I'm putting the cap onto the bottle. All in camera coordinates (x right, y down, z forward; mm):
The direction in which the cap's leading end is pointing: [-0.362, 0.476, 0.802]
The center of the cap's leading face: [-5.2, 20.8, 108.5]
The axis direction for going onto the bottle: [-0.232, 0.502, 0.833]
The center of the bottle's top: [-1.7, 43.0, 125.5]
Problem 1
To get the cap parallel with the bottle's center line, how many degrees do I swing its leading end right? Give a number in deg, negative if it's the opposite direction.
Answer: +7.8
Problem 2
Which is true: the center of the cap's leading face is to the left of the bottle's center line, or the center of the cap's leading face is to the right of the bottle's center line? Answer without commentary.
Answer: Left
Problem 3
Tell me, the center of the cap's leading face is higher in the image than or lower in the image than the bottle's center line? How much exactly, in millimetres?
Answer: 10.3 mm higher
